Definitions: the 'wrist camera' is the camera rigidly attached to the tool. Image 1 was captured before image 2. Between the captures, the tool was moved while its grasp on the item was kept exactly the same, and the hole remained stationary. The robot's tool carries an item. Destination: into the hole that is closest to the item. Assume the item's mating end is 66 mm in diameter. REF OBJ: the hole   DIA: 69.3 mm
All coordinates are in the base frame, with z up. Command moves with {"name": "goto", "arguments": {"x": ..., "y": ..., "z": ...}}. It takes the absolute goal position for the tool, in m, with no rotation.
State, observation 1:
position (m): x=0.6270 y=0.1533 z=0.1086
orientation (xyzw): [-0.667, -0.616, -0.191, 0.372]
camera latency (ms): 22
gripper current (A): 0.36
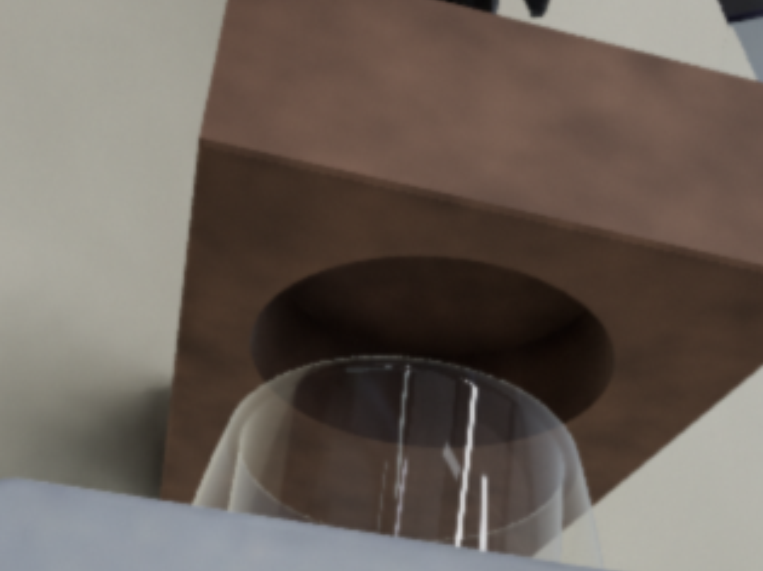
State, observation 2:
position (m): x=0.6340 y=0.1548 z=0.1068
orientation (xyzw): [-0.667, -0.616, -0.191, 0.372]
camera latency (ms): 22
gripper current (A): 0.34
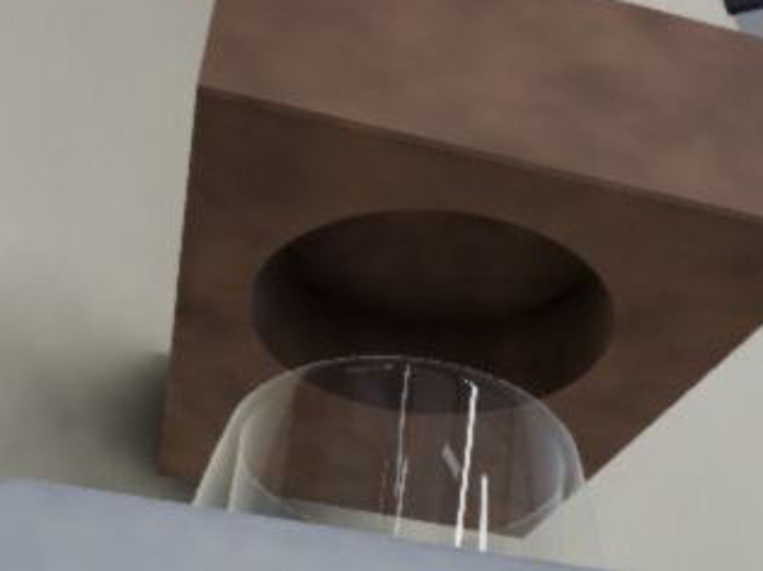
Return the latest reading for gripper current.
0.34 A
